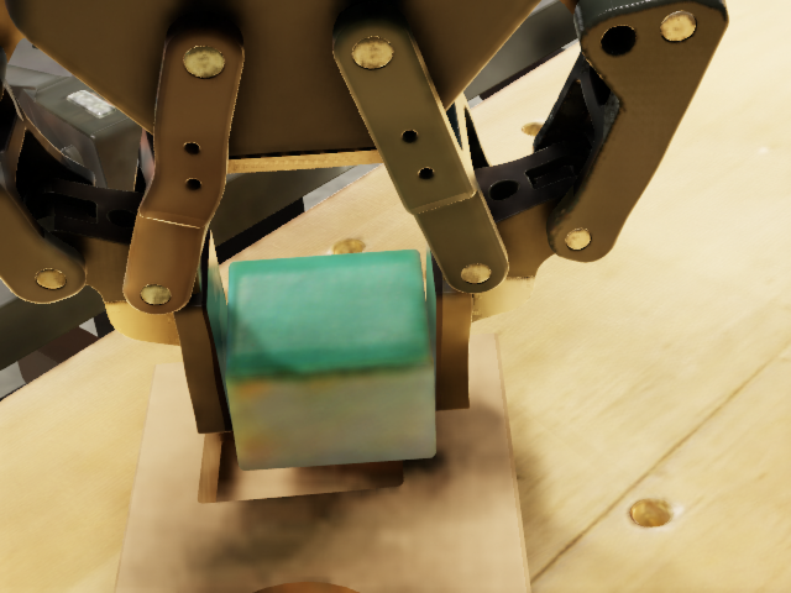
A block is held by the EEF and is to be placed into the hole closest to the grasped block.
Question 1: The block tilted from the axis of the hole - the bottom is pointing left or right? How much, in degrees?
left, 3°
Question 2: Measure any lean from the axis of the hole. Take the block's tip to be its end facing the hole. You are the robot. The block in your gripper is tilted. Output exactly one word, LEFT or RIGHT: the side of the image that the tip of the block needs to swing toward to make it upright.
RIGHT
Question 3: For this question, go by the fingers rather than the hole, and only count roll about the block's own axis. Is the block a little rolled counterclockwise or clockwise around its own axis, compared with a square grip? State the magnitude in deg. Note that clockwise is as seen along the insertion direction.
0°
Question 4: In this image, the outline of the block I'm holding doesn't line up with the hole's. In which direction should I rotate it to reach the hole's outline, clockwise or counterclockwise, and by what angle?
Clockwise, 2°.
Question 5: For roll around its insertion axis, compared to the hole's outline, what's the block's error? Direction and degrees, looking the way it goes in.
Counterclockwise 2°
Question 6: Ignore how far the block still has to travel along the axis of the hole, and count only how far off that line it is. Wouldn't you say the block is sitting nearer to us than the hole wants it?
No
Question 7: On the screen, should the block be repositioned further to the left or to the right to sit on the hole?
It should be repositioned further to the left.
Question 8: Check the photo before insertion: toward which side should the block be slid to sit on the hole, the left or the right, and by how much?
The left, 7.7 mm
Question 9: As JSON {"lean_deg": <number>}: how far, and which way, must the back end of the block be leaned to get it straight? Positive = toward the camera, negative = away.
{"lean_deg": -5}
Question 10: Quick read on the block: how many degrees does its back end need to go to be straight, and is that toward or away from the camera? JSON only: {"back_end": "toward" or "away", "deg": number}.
{"back_end": "away", "deg": 5}
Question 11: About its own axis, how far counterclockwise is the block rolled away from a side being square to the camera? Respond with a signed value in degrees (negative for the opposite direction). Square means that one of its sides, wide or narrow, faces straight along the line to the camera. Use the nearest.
-2
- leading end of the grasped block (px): [335, 404]
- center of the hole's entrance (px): [302, 433]
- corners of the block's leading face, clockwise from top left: [241, 352], [423, 339], [436, 460], [238, 474]
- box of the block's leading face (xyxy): [238, 339, 436, 474]
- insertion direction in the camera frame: [0.10, 0.82, 0.56]
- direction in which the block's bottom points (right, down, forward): [0.04, 0.78, 0.63]
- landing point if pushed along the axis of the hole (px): [337, 421]
